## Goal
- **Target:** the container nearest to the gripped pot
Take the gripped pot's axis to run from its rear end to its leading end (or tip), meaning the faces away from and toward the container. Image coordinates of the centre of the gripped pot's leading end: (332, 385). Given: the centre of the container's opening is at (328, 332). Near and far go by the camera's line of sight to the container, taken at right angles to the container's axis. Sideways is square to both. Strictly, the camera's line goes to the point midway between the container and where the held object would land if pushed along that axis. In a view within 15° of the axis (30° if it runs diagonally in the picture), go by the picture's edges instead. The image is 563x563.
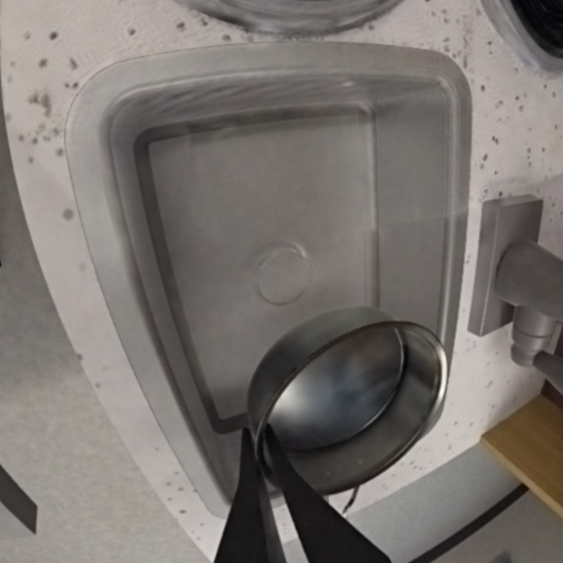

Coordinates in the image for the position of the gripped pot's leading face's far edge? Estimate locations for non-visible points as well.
(367, 423)
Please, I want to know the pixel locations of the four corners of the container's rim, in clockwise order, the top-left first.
(94, 99), (457, 76), (430, 426), (233, 513)
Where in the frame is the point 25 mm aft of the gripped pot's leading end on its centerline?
(358, 417)
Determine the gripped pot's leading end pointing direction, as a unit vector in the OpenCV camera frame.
[-0.47, -0.37, 0.80]
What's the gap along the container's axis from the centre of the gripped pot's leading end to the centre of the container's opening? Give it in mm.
17.6 mm
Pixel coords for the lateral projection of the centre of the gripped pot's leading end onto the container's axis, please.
(345, 350)
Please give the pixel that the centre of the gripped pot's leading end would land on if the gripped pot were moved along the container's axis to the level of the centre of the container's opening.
(317, 366)
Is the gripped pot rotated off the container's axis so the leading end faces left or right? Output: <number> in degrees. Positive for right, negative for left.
-1
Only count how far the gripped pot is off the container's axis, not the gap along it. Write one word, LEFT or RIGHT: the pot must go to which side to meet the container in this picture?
RIGHT
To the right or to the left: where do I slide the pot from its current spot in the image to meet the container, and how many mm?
To the right, 15.5 mm
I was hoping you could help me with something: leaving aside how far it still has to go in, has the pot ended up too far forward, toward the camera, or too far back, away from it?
back
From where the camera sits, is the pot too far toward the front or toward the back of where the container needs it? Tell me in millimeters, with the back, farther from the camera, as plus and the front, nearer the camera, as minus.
+12.9 mm
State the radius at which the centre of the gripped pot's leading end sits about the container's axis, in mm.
20.2 mm
